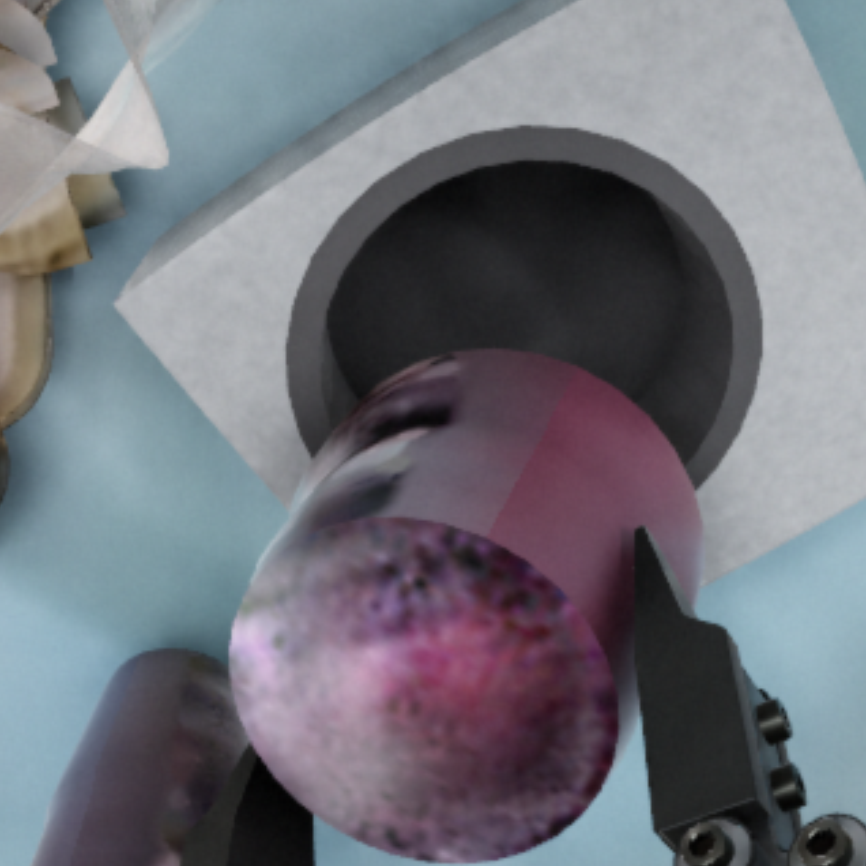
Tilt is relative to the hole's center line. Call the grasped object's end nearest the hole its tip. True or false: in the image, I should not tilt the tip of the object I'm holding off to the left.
False
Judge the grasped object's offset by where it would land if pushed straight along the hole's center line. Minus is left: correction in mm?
17 mm
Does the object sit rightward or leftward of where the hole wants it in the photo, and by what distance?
Leftward, 17 mm
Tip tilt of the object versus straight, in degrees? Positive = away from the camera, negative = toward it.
+15°
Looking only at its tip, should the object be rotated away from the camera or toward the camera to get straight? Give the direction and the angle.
Toward the camera, 15°
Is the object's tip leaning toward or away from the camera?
It's leaning away from the camera.
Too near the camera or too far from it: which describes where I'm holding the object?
Too far from it.
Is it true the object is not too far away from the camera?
No
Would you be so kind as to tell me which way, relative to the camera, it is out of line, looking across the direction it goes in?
Away from the camera
